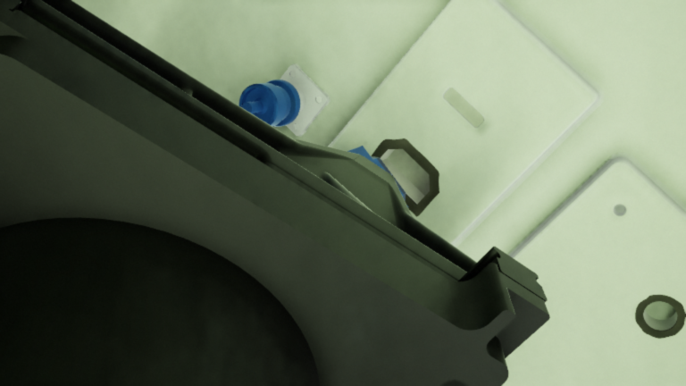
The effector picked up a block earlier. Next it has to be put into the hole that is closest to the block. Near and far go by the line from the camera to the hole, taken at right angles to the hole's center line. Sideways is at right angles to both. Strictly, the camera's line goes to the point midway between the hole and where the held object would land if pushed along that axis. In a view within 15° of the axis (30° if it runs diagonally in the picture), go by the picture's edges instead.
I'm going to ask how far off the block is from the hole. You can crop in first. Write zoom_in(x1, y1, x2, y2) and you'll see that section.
zoom_in(340, 110, 470, 240)
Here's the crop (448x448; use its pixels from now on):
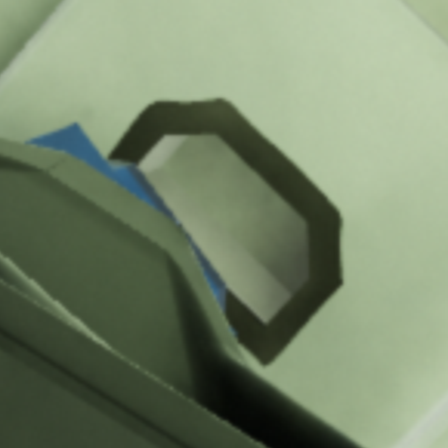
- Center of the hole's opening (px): [225, 217]
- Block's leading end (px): [145, 251]
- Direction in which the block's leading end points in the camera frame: [0.39, -0.18, 0.90]
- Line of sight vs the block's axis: 23°
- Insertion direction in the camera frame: [0.39, -0.18, 0.90]
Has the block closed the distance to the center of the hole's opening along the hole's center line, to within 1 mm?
No
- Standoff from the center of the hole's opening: 0.016 m
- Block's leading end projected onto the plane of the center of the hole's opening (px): [206, 221]
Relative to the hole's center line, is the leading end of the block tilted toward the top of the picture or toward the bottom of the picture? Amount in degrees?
0°
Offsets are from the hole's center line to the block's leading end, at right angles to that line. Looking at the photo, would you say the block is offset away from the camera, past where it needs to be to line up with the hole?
Yes
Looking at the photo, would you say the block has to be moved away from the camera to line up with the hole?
No
